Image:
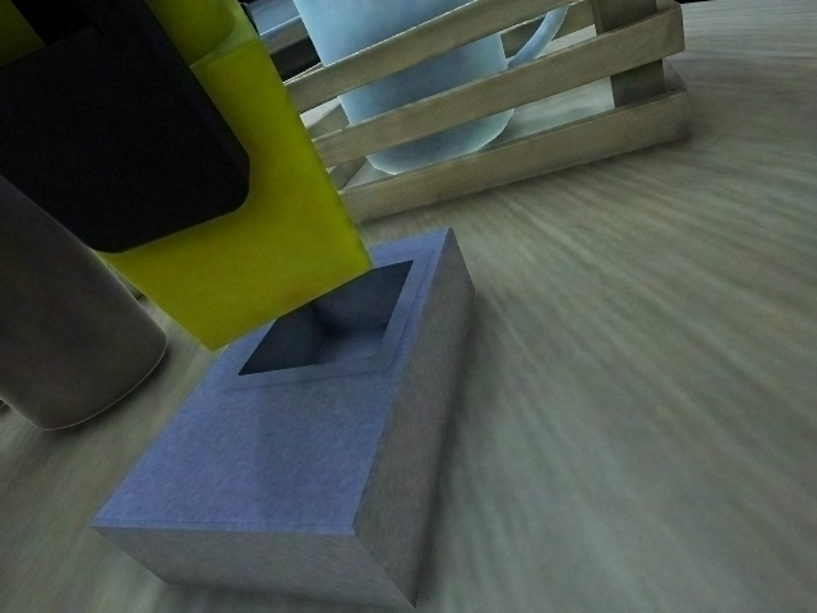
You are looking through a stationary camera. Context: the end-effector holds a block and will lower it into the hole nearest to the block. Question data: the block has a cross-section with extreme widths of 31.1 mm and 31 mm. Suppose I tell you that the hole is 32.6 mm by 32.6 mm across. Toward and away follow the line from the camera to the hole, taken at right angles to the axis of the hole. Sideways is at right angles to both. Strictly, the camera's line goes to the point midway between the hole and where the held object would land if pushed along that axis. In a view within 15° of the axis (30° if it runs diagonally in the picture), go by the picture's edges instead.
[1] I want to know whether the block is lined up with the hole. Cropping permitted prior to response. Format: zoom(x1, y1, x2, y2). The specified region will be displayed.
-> zoom(40, 70, 420, 450)
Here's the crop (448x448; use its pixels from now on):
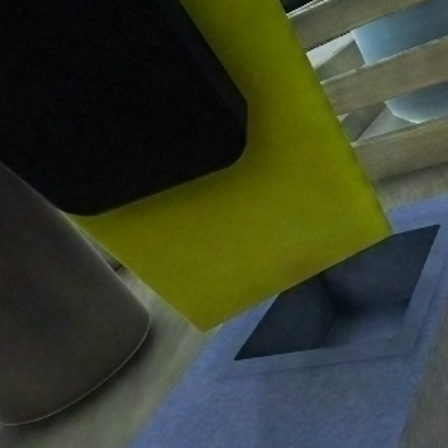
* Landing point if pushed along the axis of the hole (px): (331, 306)
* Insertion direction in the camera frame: [0.37, 0.78, 0.51]
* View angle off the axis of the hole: 63°
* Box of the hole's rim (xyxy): [231, 223, 441, 361]
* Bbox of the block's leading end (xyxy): [181, 128, 395, 334]
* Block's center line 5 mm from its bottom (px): (261, 196)
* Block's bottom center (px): (277, 218)
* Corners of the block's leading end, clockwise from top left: (181, 207), (337, 128), (395, 233), (200, 334)

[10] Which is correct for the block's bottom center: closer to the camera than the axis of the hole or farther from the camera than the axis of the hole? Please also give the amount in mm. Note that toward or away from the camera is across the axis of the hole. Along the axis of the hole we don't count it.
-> 3.9 mm closer

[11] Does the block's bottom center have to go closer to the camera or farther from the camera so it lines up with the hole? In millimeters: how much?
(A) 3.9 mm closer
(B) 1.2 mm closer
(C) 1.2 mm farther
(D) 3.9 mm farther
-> D

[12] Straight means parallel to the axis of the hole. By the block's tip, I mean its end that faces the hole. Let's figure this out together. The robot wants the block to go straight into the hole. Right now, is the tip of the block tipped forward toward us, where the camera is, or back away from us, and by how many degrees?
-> Back away from us, 19 degrees.

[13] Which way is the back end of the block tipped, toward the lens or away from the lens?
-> Toward the lens

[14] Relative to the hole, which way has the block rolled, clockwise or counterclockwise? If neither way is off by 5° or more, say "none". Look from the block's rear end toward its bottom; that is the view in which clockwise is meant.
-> Counterclockwise

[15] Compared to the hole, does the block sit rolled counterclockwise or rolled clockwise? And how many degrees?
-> 31° counterclockwise
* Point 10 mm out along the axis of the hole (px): (317, 244)
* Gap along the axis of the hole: 18.7 mm

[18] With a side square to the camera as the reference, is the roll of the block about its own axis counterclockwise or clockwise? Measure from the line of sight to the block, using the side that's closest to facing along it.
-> Clockwise
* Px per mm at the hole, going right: 5.5
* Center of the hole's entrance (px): (342, 288)
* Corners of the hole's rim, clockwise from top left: (307, 254), (441, 223), (395, 337), (231, 361)
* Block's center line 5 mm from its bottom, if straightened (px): (260, 191)
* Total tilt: 19°
